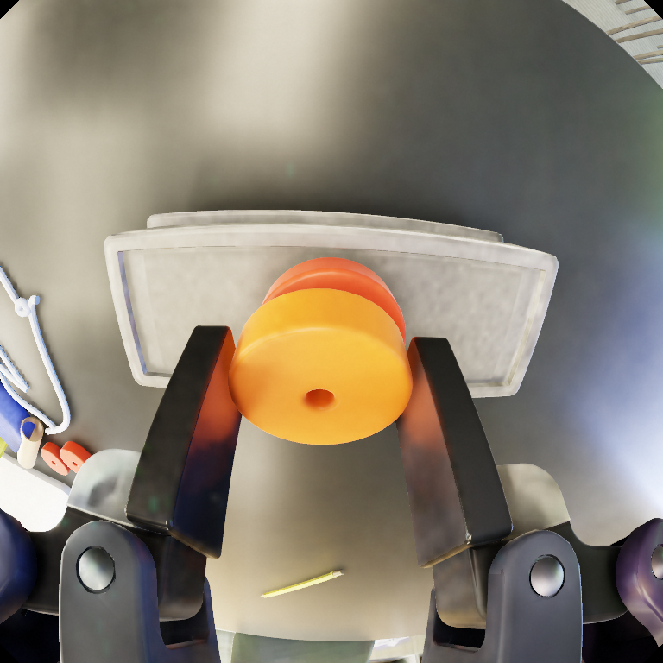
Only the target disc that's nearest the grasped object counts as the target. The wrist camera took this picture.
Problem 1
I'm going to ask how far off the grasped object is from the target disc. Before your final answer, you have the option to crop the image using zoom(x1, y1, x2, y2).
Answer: zoom(120, 170, 470, 520)
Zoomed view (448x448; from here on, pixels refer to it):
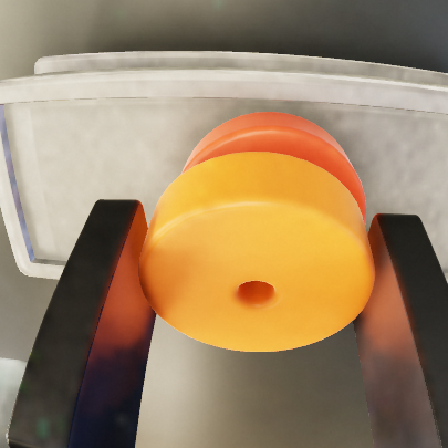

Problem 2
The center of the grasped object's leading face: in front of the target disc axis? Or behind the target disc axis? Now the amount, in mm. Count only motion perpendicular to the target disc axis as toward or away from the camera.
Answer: behind, 0.3 mm

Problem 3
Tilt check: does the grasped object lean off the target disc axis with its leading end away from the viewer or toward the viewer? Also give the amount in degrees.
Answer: toward, 13°

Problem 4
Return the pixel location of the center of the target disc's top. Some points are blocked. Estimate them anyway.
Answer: (269, 225)

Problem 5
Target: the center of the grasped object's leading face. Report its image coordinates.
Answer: (257, 238)

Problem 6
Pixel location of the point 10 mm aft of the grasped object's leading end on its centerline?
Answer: (256, 287)

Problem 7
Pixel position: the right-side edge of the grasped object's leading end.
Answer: (361, 239)

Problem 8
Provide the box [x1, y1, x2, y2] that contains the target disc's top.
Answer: [170, 129, 368, 302]

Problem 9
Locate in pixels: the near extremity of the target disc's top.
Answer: (270, 127)

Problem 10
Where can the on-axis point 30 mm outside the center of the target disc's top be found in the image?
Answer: (271, 362)

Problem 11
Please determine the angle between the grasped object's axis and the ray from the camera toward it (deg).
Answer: 45°

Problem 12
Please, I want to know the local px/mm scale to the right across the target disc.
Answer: 5.9

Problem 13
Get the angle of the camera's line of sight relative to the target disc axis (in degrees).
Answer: 30°

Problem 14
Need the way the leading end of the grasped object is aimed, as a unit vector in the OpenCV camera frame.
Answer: [-0.01, -0.64, 0.77]

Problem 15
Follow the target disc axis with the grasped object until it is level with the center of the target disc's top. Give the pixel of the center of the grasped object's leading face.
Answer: (257, 226)
